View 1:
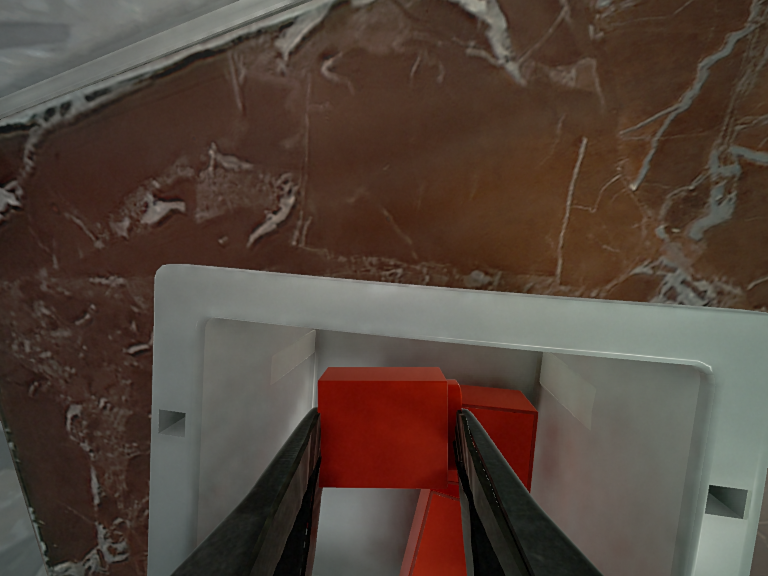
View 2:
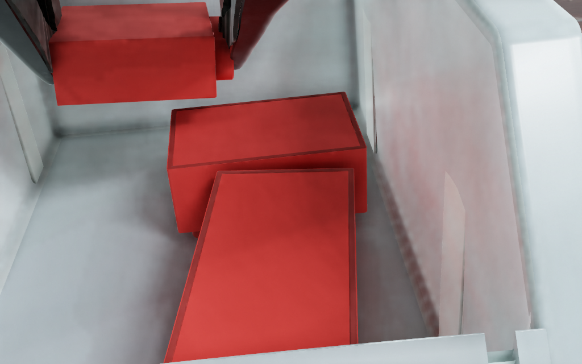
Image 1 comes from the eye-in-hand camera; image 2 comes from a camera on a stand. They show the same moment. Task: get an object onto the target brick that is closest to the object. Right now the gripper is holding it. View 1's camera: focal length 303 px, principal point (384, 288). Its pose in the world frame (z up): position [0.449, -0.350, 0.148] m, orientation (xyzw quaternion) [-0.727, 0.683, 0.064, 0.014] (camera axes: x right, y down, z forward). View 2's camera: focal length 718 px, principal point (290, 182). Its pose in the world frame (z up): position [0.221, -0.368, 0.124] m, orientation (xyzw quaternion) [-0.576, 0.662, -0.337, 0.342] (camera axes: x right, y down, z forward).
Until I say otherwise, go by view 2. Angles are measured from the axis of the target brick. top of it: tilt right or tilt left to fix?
left
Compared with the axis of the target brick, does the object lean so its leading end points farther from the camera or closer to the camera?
closer
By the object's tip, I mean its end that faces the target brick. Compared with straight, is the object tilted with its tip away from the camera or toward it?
It's tilted with its tip toward the camera.
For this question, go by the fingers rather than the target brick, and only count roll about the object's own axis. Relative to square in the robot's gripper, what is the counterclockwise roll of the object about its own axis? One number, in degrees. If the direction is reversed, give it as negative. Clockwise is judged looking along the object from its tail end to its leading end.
-1
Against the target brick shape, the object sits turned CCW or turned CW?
CCW
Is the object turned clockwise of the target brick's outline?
No.
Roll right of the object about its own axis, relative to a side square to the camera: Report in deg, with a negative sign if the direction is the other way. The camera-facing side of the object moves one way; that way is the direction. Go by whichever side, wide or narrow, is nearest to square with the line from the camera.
-3
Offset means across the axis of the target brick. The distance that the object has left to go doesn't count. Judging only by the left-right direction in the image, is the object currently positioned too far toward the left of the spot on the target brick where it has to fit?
Yes
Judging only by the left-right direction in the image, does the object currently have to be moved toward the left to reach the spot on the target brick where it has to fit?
No
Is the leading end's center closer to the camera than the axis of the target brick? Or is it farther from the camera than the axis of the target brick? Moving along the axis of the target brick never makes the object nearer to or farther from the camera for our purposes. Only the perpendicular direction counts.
farther
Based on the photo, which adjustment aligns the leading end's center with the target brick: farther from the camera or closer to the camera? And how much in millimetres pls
16.4 mm closer
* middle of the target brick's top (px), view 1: (466, 446)
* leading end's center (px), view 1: (383, 412)
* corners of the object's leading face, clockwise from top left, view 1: (328, 366), (439, 366), (439, 459), (329, 457)
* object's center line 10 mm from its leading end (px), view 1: (383, 426)
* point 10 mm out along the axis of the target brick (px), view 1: (471, 463)
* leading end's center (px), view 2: (139, 79)
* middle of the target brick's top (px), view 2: (262, 127)
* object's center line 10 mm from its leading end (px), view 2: (135, 42)
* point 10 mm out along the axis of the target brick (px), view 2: (259, 91)
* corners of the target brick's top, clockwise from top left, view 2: (170, 108), (345, 90), (368, 147), (165, 170)
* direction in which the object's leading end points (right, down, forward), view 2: [-0.01, 0.88, 0.48]
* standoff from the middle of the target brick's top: 10.3 mm
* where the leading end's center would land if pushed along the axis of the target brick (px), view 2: (146, 114)
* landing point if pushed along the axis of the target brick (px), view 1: (386, 399)
